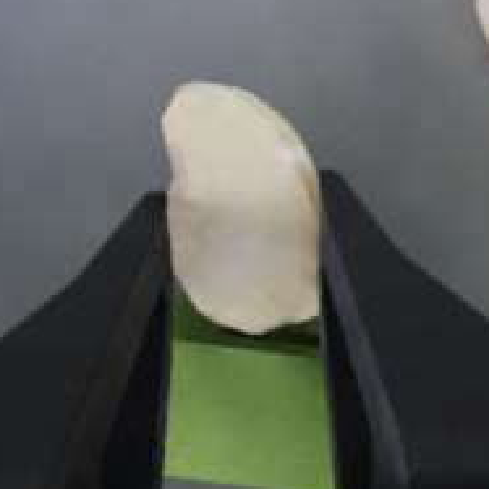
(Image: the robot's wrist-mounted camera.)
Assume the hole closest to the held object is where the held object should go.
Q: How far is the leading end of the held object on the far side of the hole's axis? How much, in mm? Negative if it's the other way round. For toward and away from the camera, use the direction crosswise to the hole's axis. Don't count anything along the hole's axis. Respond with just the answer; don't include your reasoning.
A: -1
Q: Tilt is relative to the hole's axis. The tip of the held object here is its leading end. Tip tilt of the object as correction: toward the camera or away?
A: As correction, the tip should be tilted 6° toward the camera.
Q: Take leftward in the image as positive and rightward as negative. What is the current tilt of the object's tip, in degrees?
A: -9°
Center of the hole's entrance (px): (299, 338)
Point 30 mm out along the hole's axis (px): (310, 185)
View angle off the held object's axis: 45 deg
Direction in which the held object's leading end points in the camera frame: [0.10, 0.70, 0.70]
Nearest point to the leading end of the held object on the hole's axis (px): (299, 329)
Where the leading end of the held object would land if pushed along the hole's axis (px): (263, 340)
